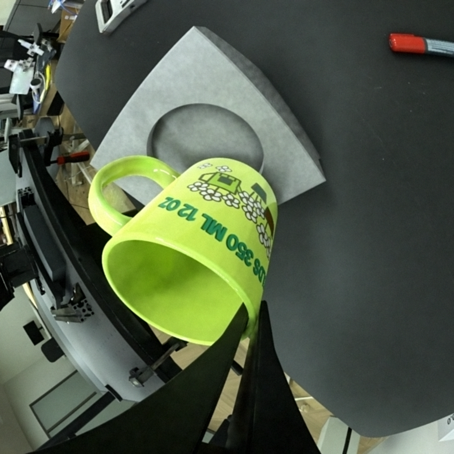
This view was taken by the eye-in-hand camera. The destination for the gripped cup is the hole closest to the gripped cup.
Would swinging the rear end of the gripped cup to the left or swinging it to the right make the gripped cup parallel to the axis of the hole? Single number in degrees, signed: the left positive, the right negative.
-12
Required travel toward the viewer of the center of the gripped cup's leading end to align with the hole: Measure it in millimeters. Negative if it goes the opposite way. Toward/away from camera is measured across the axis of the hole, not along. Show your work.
Leading end at (225, 207), hole at (202, 160)
Gap along the axis ≈ 11.2 mm
Pushed straight in, it lands at (226, 198)
Its miss has a component of 30.5 px away from the viewer
Scale that way ≈ 0.99 px/mm
Offset = 30.5 / 0.99 = 30.8 mm
Final answer: 30.8
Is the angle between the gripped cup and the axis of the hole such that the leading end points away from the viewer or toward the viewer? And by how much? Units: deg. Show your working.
If it were straight, the gripped cup would be seen about 45° from end-on
It's seen about 35° from end-on
Its rear end leans 45 - 35 = 10° toward the viewer, so its leading end points away from the viewer
Final answer: away, 10°
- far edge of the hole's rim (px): (194, 202)
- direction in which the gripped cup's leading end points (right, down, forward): [0.28, -0.57, 0.78]
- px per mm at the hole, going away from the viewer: 1.1
